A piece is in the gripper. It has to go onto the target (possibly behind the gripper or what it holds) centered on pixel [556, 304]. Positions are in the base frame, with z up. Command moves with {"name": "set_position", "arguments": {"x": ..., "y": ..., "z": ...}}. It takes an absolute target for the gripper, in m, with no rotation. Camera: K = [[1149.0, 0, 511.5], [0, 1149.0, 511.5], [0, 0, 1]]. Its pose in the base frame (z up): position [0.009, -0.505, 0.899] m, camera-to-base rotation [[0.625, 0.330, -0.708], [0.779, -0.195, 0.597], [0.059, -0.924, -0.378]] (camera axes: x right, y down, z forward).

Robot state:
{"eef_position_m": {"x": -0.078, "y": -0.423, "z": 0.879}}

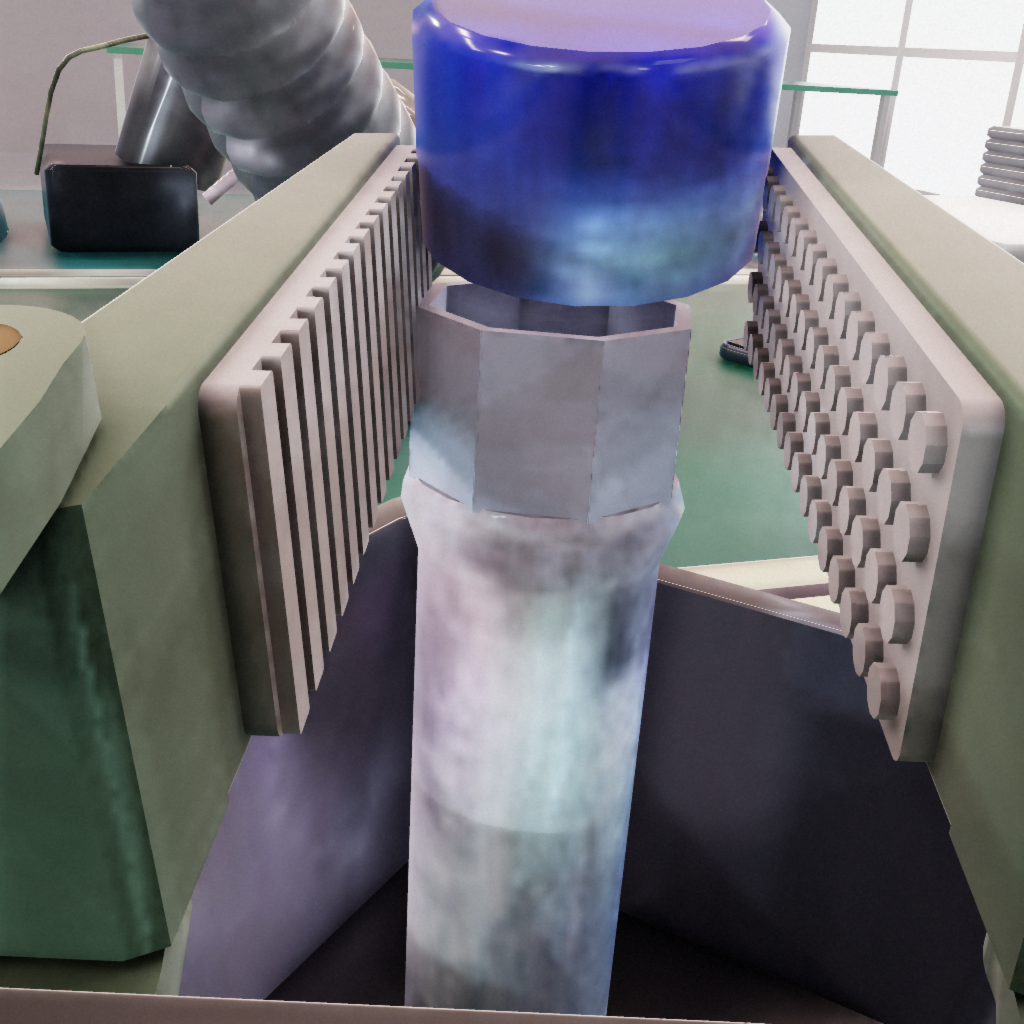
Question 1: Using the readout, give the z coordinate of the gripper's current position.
0.879 m
